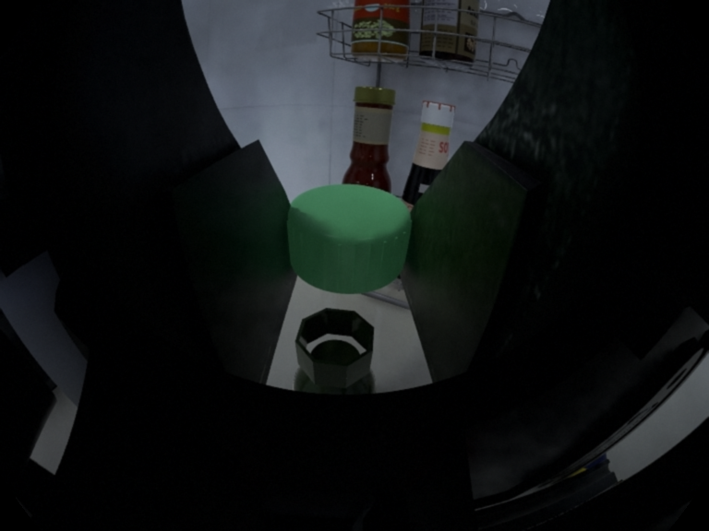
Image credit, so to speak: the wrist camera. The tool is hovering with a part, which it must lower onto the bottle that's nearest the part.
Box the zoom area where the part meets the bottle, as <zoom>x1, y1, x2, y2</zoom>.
<zoom>240, 160, 510, 430</zoom>
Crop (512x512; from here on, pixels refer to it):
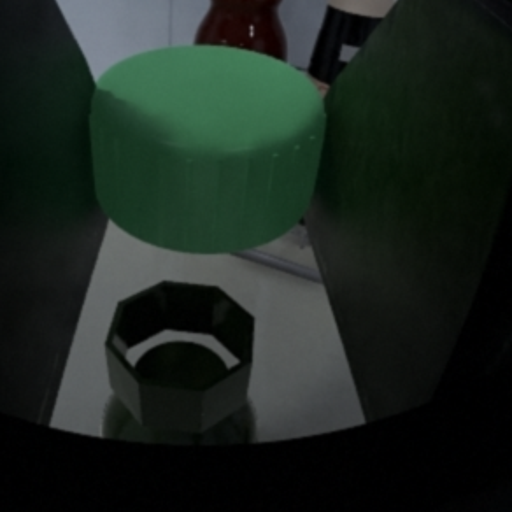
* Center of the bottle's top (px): (182, 330)
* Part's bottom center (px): (203, 181)
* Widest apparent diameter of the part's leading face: 217 px
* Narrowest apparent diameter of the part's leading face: 130 px
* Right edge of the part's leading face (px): (310, 185)
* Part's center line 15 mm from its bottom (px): (207, 101)
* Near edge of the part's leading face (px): (201, 257)
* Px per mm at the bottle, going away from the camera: 3.6
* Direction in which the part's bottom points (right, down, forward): [-0.06, 0.79, 0.61]
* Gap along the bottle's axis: 33 mm
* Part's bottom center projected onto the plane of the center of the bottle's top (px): (196, 319)
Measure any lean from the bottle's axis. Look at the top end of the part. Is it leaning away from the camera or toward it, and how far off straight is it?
Toward the camera, 4 degrees
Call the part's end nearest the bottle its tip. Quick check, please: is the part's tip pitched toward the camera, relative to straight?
No
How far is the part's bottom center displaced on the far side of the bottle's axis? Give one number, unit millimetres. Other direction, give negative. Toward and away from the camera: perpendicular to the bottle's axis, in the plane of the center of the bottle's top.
+3
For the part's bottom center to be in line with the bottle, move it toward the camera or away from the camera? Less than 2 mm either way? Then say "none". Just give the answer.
Toward
